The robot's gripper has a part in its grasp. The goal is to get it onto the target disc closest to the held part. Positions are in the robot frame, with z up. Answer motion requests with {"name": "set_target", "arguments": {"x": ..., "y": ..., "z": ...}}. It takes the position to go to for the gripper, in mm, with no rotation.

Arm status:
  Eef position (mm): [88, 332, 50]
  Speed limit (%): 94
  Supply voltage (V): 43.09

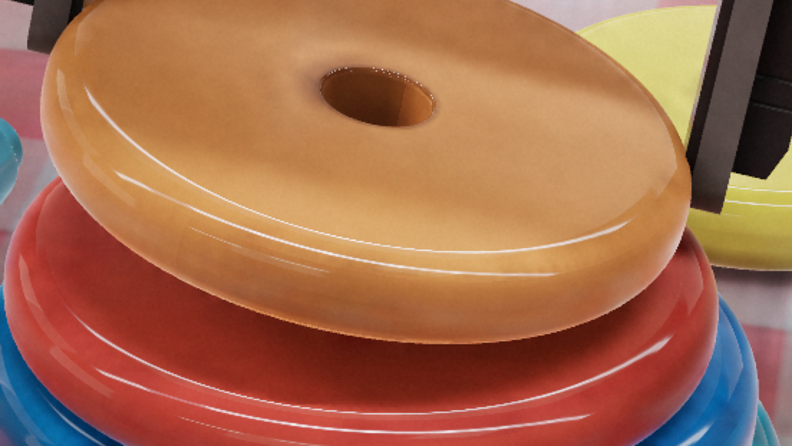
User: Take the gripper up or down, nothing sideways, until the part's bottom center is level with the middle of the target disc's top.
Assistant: {"name": "set_target", "arguments": {"x": 88, "y": 332, "z": 39}}
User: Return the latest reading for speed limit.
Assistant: 94%
